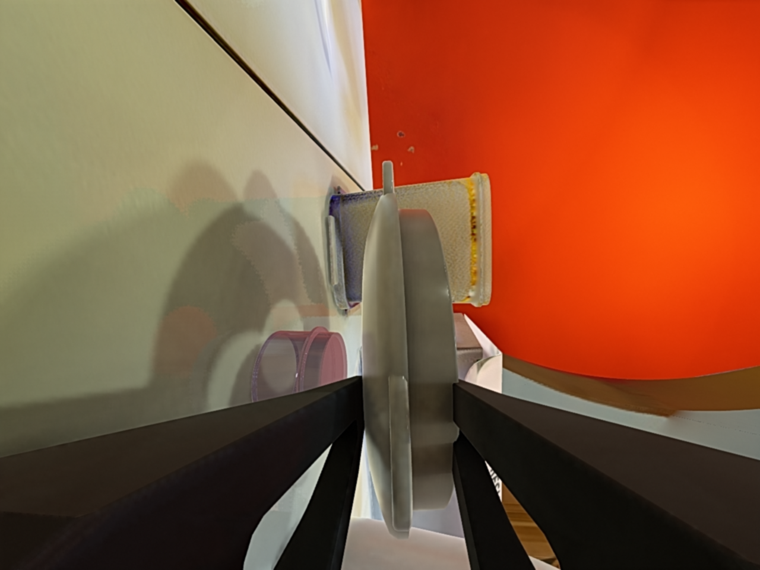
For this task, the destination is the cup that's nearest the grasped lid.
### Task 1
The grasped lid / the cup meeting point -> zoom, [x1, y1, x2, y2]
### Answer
[260, 100, 660, 500]
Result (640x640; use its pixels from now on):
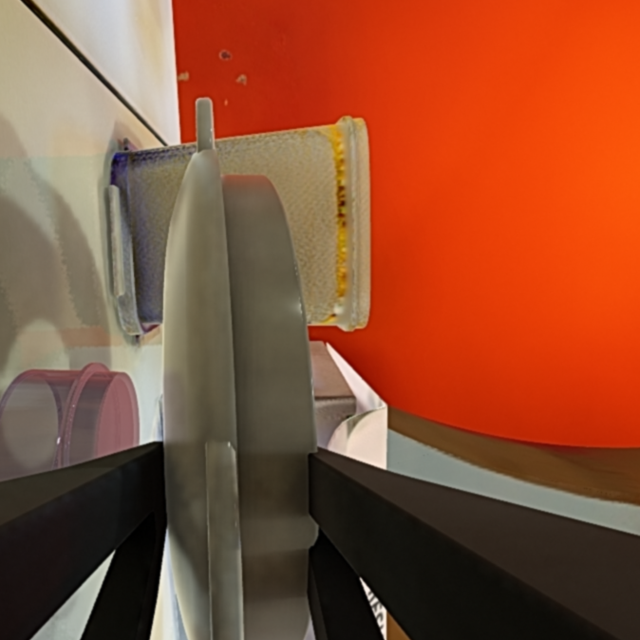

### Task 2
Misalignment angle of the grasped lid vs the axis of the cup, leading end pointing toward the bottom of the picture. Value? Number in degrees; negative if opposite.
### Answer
1

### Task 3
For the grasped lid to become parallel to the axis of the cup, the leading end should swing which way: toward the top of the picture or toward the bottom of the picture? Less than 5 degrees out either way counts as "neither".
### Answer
neither

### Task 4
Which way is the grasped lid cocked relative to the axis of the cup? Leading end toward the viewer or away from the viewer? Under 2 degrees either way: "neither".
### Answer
Toward

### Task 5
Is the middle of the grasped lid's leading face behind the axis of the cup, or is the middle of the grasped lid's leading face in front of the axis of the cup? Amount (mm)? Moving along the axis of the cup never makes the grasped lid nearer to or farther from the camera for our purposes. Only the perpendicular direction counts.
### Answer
Behind, 2.9 mm

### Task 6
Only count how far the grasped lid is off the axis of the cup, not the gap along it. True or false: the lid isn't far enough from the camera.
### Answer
False
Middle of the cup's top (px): (121, 440)
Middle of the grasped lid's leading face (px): (177, 389)
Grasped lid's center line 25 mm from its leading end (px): (259, 387)
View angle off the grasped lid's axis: 87 degrees
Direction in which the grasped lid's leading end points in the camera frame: [-1.00, 0.03, 0.02]
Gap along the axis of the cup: 15.9 mm
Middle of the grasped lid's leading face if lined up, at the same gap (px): (175, 441)
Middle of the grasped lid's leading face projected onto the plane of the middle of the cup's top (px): (126, 390)
